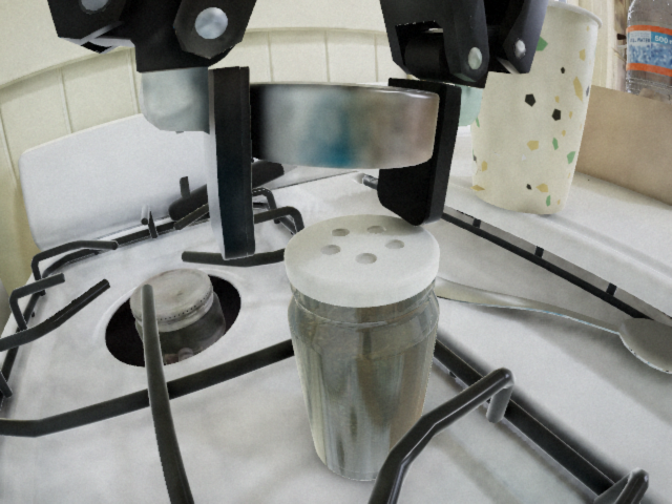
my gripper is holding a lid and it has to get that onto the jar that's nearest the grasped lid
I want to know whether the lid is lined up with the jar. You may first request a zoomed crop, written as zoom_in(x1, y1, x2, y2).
zoom_in(170, 10, 550, 390)
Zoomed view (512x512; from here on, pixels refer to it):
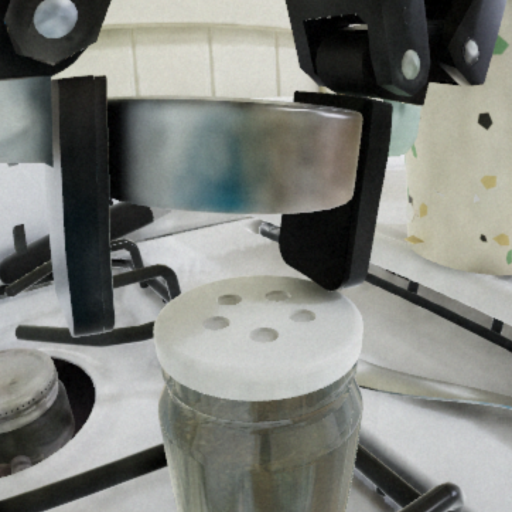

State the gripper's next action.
Tilt the lid's top 6 degrees to the left, pivoting on its bottom. Move the lid 5.3 mm to the right. Then guide it straight on.
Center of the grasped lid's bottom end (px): (221, 181)
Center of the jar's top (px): (257, 312)
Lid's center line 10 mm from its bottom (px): (224, 122)
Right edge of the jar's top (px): (360, 308)
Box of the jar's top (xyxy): [153, 273, 362, 371]
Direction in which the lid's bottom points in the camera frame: [-0.05, 0.87, 0.49]
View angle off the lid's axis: 79 degrees

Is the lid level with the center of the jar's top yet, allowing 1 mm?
No
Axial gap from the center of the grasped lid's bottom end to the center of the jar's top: 24.6 mm
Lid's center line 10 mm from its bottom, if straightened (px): (217, 122)
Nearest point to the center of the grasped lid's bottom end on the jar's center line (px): (253, 180)
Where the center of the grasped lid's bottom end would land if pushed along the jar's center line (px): (229, 313)
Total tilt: 6 degrees
